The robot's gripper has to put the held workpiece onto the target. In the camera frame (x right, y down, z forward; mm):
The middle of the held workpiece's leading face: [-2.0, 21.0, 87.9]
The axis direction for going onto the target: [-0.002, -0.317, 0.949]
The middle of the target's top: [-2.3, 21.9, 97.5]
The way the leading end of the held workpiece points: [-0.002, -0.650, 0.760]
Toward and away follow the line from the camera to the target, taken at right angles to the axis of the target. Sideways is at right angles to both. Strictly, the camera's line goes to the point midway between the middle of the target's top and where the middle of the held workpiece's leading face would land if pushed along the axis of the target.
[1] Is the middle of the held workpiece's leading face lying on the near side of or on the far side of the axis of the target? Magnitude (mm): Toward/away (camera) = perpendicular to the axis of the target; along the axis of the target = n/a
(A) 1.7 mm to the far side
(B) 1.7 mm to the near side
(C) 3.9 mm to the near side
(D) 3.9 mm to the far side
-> C
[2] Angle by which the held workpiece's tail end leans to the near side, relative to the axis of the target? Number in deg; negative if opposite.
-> -22
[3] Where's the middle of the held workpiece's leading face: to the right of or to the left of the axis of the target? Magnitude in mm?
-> right, 0.1 mm
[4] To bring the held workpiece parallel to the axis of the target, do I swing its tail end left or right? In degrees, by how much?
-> left, 1°
